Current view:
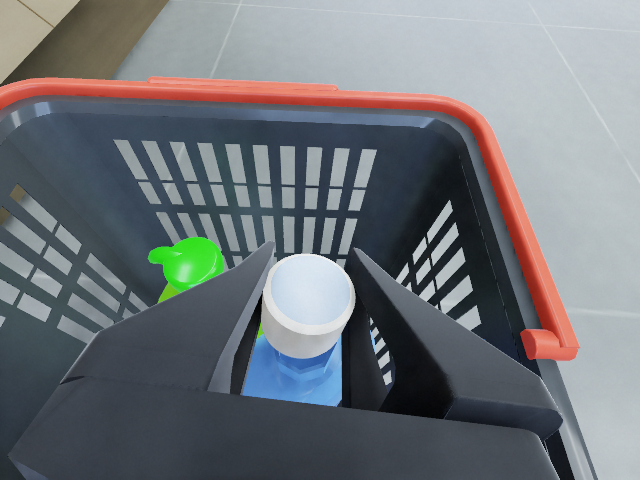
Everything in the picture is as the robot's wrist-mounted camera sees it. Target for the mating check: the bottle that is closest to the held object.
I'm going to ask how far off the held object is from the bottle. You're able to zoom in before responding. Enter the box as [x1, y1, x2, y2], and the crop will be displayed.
[230, 210, 420, 400]
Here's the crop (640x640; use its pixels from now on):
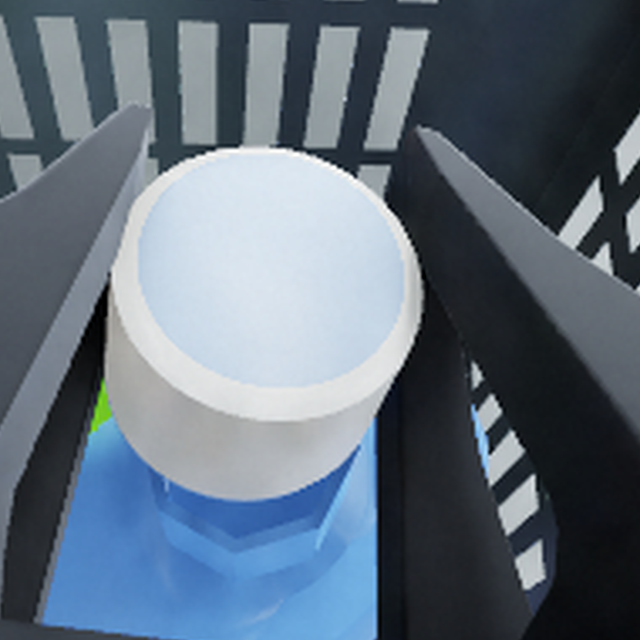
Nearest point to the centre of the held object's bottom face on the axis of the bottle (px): (248, 422)
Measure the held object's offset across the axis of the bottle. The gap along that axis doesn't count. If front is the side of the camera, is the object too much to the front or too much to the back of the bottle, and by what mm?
Too much to the back, 6.0 mm.
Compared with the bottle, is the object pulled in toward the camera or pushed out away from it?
Pushed out
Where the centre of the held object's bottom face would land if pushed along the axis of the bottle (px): (242, 382)
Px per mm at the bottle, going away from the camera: 9.2
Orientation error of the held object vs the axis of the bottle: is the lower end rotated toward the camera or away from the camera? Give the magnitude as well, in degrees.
Toward, 7.6 deg
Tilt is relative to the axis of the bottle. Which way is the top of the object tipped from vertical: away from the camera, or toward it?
away
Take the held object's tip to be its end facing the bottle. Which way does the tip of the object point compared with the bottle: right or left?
Left
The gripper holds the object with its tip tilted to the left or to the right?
The tip is tilted to the left.
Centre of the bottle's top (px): (249, 436)
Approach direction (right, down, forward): [-0.04, 0.53, 0.85]
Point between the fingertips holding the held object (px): (272, 161)
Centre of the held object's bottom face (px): (242, 367)
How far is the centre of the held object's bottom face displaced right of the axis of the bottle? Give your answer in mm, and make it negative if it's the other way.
-0.6
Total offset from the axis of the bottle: 6.0 mm
